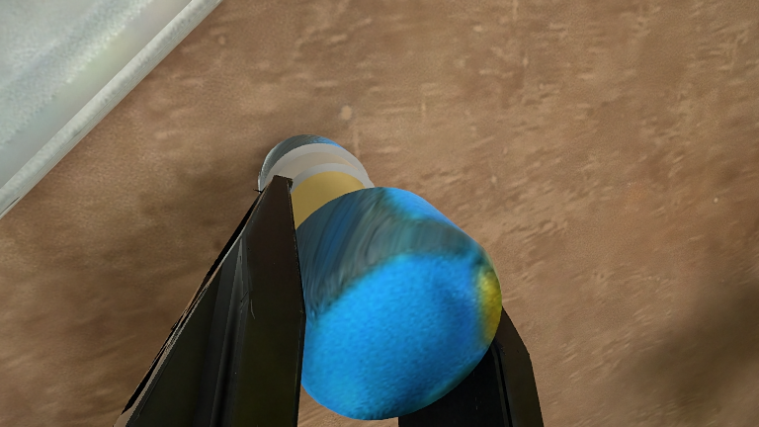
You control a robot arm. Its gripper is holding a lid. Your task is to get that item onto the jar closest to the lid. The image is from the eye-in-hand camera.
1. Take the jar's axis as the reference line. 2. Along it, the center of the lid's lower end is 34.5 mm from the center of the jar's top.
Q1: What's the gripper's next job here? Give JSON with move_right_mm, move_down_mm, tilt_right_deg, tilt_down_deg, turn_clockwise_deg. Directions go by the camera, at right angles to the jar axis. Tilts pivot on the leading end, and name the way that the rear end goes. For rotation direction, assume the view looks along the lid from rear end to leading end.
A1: {"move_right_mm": 0.5, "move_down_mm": 0.2, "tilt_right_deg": -4, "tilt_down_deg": -7, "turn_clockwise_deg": 0}
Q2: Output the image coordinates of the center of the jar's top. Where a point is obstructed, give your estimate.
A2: [330, 215]
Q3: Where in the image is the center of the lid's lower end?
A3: [366, 271]
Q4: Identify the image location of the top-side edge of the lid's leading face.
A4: [370, 185]
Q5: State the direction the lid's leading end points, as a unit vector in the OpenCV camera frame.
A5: [-0.37, -0.40, 0.84]
